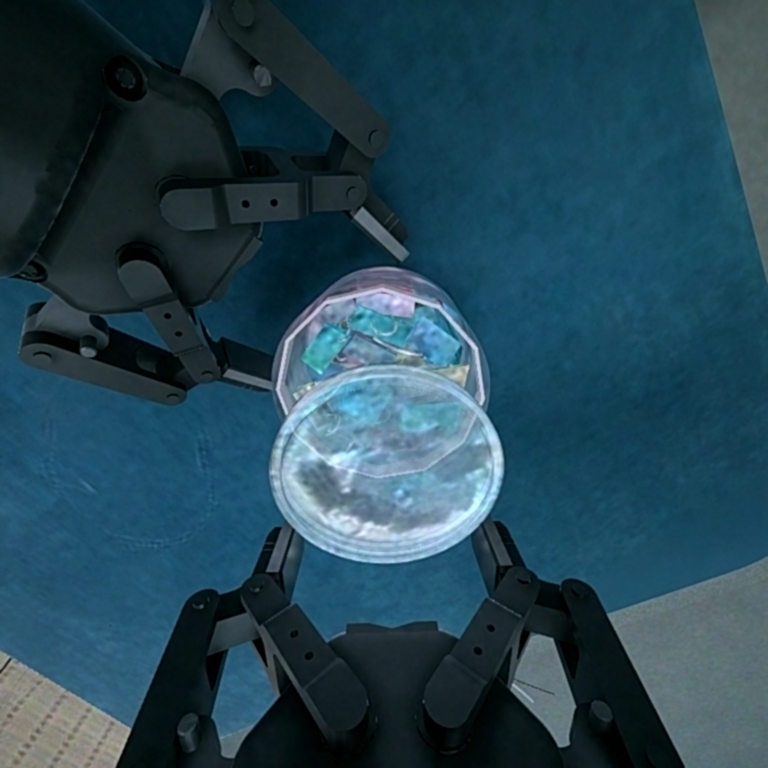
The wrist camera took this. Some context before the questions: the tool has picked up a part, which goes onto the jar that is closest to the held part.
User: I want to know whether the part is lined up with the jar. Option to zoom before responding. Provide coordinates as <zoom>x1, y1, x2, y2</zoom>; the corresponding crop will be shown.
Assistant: <zoom>170, 250, 610, 690</zoom>
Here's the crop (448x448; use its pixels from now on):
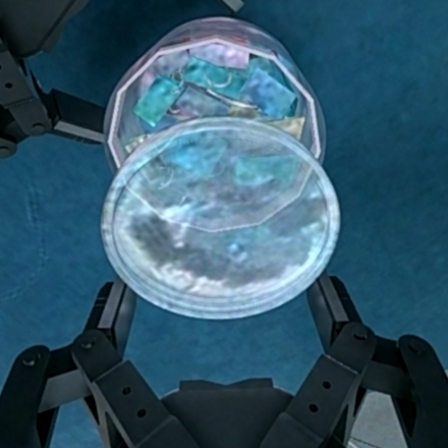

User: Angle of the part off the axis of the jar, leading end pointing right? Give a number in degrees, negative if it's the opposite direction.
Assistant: -3.7

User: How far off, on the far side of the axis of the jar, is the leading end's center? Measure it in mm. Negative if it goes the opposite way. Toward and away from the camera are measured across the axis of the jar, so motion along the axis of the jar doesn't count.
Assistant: 32

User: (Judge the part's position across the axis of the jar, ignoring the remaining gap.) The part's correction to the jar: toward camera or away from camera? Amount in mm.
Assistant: Toward camera, 32 mm.

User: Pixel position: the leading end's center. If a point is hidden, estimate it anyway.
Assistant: [220, 218]

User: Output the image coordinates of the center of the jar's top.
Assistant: [213, 146]

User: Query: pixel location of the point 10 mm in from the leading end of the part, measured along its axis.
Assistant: [221, 232]

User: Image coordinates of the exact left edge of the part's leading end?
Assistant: [107, 213]

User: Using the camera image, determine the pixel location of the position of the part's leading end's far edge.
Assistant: [213, 298]

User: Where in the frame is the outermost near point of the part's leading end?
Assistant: [229, 114]

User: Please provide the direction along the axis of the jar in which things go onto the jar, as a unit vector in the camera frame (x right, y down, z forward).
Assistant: [0.04, -0.41, 0.91]

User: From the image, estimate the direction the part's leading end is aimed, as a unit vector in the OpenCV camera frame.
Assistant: [-0.02, -0.42, 0.91]

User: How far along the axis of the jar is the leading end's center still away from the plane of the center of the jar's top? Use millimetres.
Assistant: 9 mm

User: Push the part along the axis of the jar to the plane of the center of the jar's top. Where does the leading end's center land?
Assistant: [221, 207]
